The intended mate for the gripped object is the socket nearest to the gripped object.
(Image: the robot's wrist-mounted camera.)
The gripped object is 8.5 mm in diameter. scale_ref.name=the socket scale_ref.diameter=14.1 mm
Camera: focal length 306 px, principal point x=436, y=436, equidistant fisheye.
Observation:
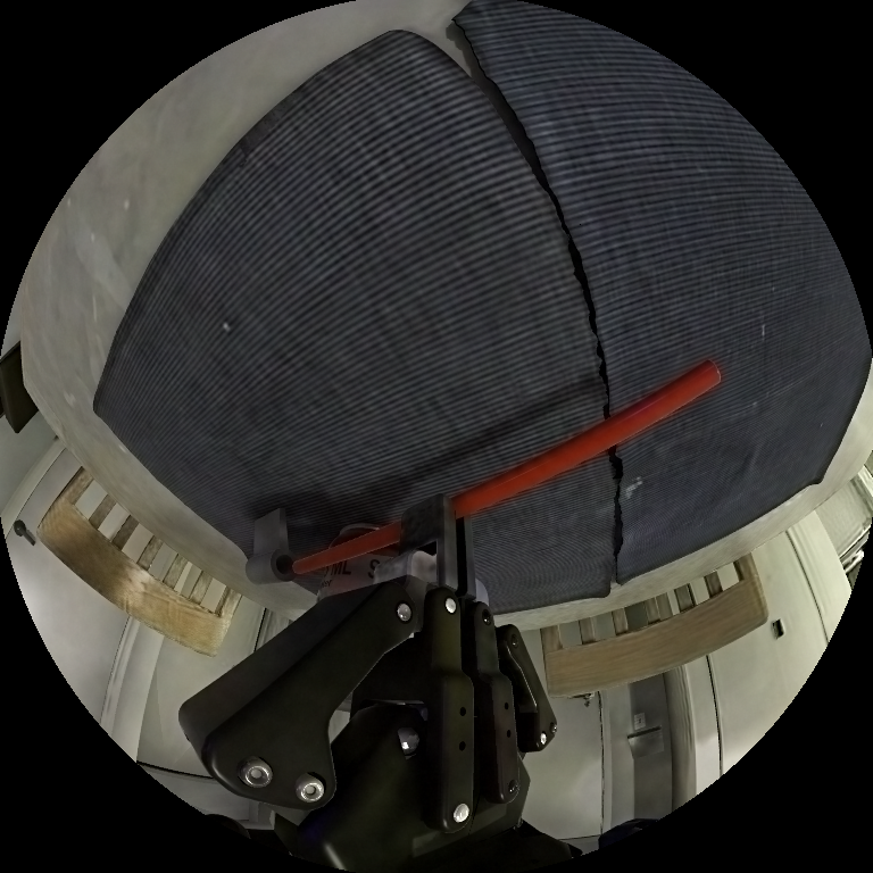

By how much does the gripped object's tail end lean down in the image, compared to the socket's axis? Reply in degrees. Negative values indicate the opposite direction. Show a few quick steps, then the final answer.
Leading end at x=298, y=567
50 mm back along its center line: x=343, y=551
If it were straight, that would be at x=348, y=555
The difference has a component of 4.9 px up in the image
At about 1.93 px/mm, that's 4.9 / 1.93 = 2.5 mm
Its tail end leans asin(2.5 / 50) = 3° that way, so its leading end points down in the image
Answer: -3
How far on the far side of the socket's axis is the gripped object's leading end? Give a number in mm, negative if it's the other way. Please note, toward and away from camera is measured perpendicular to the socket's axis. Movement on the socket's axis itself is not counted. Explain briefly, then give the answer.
Leading end at x=298, y=567, socket at x=285, y=564
Gap along the axis ≈ 16.3 mm
Pushed straight in, it lands at x=285, y=570
Its miss has a component of 1.1 px closer to the camera
Scale that way ≈ 1.23 px/mm
Offset = 1.1 / 1.23 = 0.9 mm
Answer: -0.9
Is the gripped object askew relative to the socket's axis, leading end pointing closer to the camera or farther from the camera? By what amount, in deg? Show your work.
If it were straight, the gripped object would be seen about 33° from end-on
It's seen about 30° from end-on
Its tail end leans 33 - 30 = 3° closer to the camera, so its leading end points farther from the camera
Answer: 3 deg farther
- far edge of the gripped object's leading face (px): x=303, y=566
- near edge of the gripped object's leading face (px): x=292, y=569
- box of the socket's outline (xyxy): [276, 554, 293, 575]
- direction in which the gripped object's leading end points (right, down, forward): [-0.78, 0.46, 0.43]
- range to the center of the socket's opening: 21.8 cm
